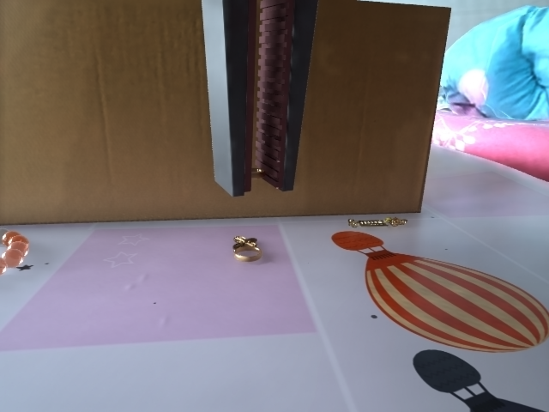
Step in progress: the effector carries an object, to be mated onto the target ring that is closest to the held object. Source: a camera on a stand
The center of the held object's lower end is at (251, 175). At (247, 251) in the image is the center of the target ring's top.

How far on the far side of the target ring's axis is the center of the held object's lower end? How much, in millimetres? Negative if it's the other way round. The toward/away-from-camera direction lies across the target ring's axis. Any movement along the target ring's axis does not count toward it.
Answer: 3
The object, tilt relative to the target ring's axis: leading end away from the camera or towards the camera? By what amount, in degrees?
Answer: 0°
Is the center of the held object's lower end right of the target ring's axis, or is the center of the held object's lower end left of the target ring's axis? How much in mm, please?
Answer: 2 mm right
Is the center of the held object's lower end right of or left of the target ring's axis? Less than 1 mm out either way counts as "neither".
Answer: right
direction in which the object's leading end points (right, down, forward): [-0.02, 0.95, 0.30]
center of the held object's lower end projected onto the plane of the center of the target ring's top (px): (251, 248)
